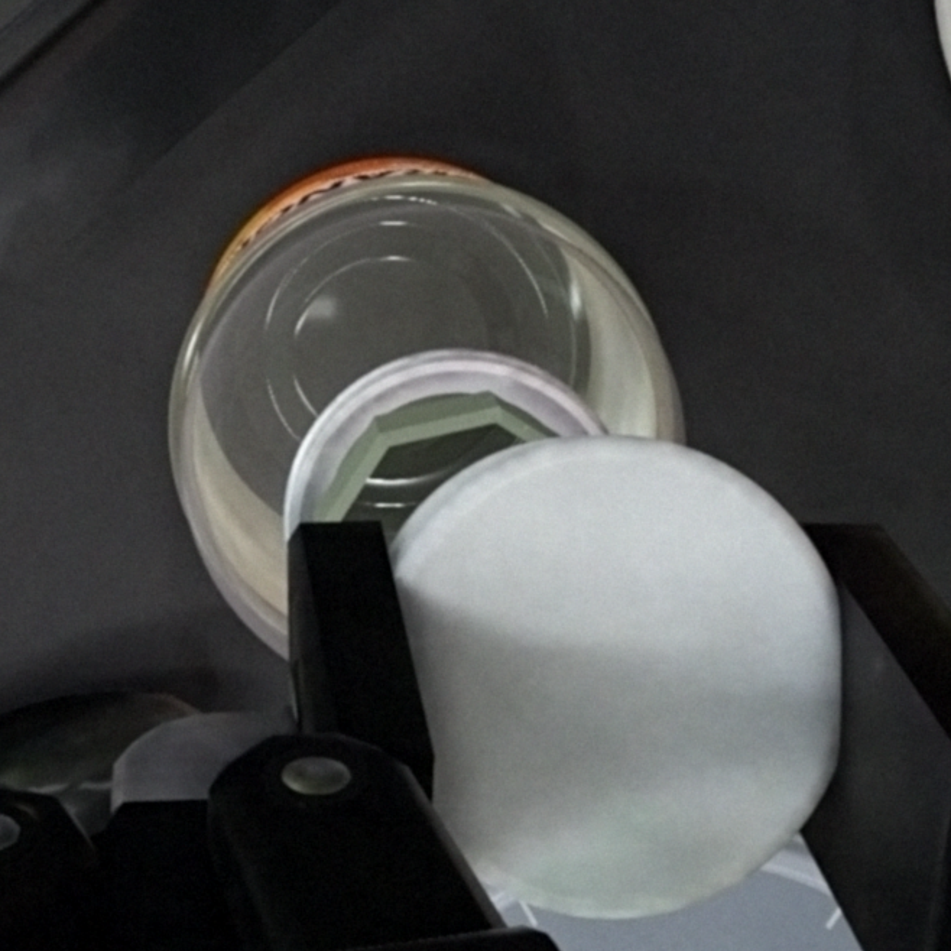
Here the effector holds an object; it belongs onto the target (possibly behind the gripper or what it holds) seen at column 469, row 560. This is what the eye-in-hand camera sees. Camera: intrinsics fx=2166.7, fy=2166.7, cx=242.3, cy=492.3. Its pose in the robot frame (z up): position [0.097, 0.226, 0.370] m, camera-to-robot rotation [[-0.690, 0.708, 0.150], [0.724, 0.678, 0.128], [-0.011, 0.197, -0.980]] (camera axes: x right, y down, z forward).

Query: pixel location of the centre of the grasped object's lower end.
(582, 662)
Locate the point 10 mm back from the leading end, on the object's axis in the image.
(605, 670)
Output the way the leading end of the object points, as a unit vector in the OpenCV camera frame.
[-0.01, 0.02, 1.00]
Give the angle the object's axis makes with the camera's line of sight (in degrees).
10°
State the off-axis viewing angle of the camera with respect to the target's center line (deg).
14°
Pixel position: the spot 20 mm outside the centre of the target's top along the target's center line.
(491, 614)
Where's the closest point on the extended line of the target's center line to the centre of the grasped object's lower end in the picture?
(513, 669)
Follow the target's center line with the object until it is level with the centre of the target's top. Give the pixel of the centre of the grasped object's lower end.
(526, 554)
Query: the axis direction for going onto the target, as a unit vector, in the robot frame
[0.00, 0.00, -1.00]
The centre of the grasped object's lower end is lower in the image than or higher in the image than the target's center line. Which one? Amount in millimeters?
Higher, 0.6 mm
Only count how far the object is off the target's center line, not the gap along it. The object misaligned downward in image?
No
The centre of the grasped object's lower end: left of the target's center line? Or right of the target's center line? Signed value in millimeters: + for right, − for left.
5.2
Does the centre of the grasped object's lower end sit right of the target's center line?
Yes
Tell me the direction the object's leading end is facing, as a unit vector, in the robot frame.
[0.17, 0.13, -0.98]
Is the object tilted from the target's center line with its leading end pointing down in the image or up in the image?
Down
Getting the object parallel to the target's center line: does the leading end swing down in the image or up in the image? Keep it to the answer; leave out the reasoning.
Up
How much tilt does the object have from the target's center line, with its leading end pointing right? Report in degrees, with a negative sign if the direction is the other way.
-1
